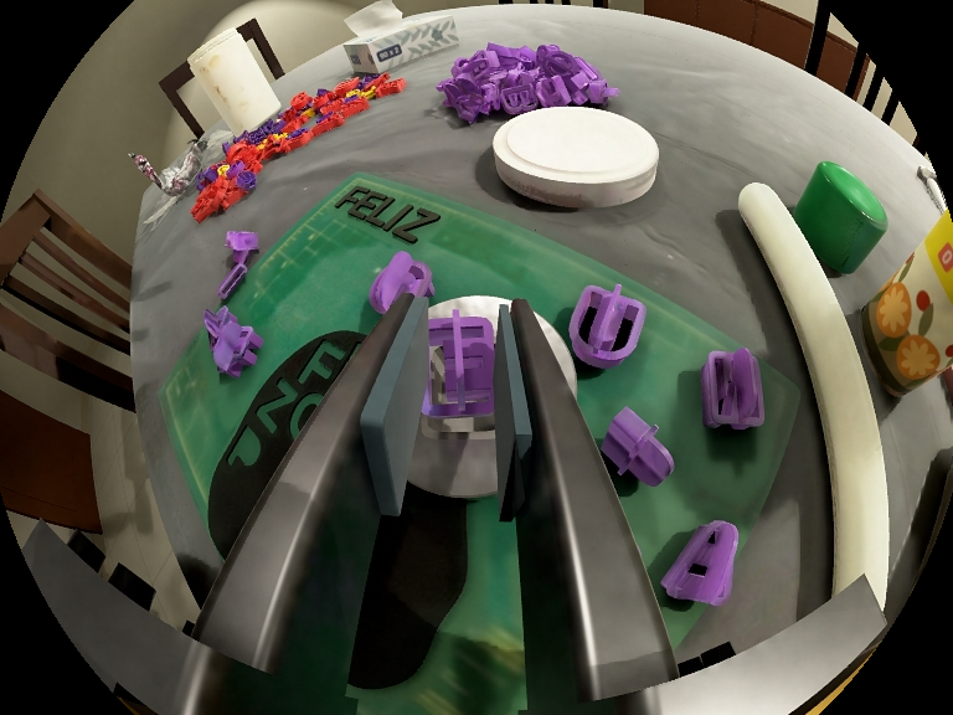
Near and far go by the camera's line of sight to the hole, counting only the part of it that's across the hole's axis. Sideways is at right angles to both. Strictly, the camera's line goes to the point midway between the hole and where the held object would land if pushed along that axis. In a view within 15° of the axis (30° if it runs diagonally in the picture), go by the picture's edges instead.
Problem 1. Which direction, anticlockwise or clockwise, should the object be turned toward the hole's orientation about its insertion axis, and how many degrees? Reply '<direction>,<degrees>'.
clockwise,6

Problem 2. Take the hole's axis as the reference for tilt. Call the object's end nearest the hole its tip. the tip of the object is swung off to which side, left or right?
left

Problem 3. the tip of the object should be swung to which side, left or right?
right

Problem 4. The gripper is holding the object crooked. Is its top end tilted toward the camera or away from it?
toward

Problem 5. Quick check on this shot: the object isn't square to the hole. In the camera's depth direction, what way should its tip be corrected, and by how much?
Toward the camera, 9°

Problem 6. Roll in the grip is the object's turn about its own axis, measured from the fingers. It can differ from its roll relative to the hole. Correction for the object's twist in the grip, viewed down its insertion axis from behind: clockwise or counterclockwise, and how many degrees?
Clockwise 7°
